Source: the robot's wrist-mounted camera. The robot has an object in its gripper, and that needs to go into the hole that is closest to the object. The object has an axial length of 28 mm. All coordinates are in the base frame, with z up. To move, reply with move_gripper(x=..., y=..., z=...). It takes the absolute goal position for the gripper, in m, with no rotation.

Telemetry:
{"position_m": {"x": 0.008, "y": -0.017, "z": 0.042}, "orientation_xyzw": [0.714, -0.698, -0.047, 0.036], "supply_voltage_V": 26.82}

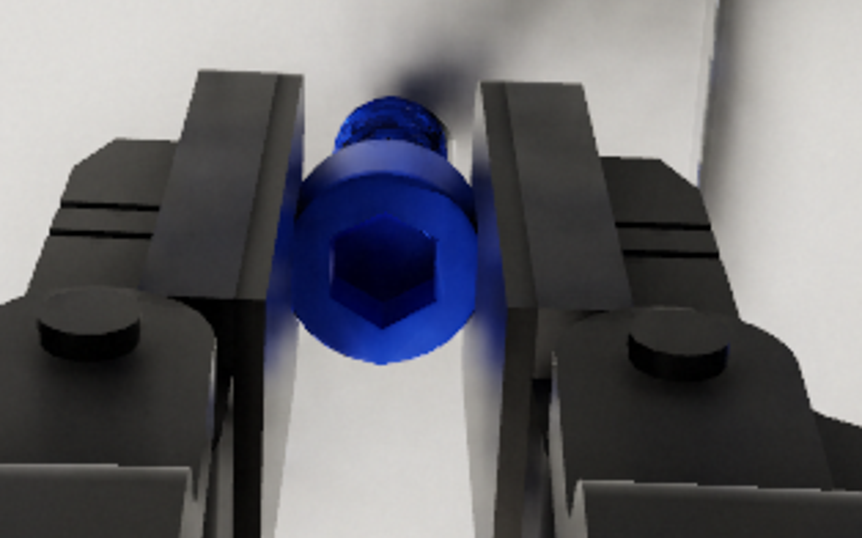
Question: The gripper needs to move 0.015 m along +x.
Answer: move_gripper(x=0.023, y=-0.017, z=0.042)
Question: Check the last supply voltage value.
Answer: 26.82 V
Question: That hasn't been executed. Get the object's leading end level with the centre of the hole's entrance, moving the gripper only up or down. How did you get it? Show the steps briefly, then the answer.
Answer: Now at {"x": 0.008, "y": -0.017, "z": 0.042}
Move by {"x": 0.000, "y": 0.000, "z": -0.003}
x: 0.008 + 0.000 = 0.008
y: -0.017 + 0.000 = -0.017
z: 0.042 - 0.003 = 0.039
Answer: move_gripper(x=0.008, y=-0.017, z=0.039)
